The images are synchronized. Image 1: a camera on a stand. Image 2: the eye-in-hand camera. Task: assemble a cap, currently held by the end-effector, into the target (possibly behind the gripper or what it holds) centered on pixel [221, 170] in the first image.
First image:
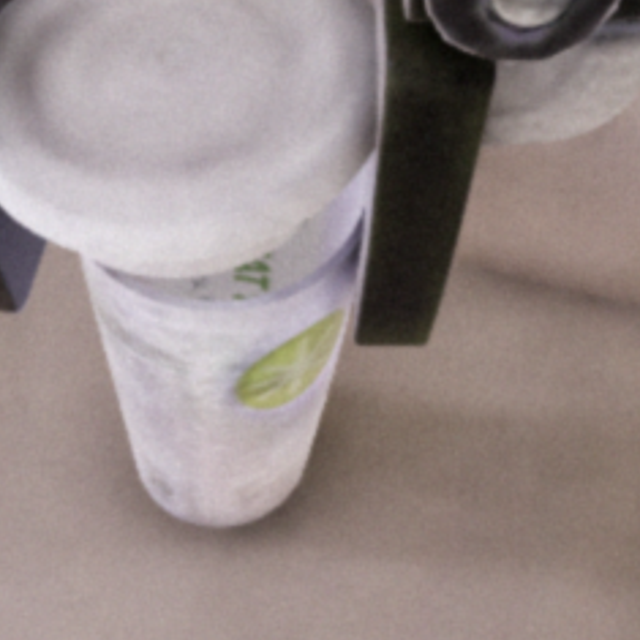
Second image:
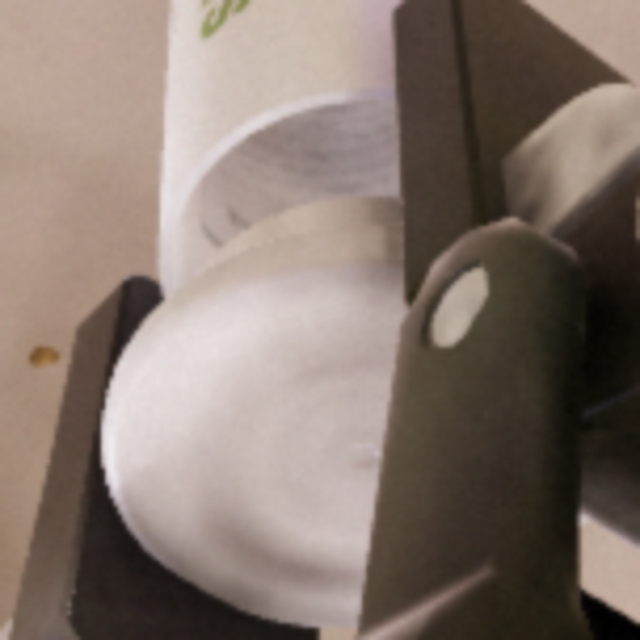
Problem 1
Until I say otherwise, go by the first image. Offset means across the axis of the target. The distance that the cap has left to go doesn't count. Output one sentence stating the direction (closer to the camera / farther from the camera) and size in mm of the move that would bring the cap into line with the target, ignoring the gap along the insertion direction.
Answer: Move it 1.6 mm farther from the camera.

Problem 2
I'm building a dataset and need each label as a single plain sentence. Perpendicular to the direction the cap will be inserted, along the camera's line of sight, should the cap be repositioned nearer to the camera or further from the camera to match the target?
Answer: It should be repositioned further from the camera.

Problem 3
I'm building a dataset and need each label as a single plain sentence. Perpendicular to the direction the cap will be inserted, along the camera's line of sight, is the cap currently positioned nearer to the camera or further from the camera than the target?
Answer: It is positioned nearer to the camera.

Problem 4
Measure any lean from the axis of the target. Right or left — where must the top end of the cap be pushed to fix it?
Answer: It must be pushed to the right.

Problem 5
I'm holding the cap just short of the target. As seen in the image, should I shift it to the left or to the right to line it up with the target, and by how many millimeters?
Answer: To the right, 3.1 mm

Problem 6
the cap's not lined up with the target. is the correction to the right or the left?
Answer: to the right

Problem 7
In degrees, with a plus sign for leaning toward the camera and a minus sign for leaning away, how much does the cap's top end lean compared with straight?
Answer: -2.8°

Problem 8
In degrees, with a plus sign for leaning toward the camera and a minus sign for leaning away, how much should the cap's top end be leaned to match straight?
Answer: +2.8°

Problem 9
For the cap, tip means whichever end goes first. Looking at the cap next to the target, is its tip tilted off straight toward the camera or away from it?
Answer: Its tip is tilted off toward the camera.
